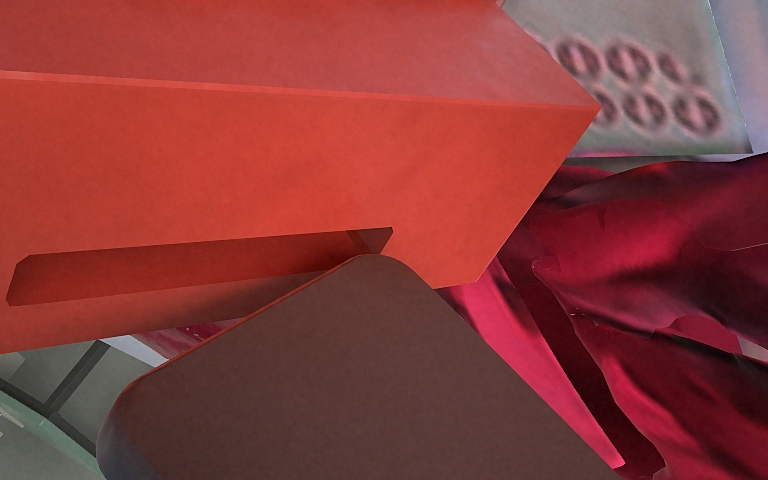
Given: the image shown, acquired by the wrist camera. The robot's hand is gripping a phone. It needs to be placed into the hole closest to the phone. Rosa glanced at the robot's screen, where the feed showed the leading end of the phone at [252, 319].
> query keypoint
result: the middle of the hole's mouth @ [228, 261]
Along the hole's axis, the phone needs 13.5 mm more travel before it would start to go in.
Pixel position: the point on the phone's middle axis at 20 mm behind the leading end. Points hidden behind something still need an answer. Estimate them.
[328, 400]
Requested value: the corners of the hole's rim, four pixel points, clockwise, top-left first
[19, 255], [397, 225], [373, 265], [2, 308]
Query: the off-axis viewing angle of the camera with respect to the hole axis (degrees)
56.3
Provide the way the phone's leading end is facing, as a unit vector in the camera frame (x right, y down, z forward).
[-0.70, -0.68, 0.22]
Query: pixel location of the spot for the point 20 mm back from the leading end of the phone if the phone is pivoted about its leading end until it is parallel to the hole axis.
[306, 407]
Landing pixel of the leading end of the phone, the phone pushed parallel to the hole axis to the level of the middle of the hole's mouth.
[219, 266]
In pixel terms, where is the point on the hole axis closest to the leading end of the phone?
[261, 314]
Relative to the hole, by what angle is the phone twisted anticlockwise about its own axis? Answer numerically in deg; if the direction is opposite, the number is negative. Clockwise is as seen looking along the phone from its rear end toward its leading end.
1.1
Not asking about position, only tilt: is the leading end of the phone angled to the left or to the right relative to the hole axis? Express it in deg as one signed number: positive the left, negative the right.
11.4
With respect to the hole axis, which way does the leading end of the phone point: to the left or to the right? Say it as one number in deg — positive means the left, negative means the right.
11.4
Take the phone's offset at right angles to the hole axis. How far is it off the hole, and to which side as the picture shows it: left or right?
1.9 mm to the left
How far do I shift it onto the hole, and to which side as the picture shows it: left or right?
1.9 mm to the right
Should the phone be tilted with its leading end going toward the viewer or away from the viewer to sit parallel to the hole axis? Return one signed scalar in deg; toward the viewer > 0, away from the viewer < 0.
-14.4
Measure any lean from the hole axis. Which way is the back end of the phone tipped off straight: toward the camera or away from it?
The back end is tipped away from the camera.
